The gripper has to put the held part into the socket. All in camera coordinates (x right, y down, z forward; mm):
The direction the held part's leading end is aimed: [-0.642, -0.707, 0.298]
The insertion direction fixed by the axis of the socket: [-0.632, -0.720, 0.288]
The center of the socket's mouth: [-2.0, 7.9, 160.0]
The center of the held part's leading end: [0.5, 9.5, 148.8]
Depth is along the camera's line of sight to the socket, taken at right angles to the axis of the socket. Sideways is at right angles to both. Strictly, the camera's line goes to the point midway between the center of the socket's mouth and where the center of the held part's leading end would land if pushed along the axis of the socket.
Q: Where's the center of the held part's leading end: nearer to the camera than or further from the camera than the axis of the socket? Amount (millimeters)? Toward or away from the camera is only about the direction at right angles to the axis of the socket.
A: Nearer, 9.9 mm

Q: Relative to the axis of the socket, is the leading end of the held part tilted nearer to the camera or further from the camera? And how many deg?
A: Further, 1°

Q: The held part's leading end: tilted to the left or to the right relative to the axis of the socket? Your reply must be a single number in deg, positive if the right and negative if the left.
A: -1
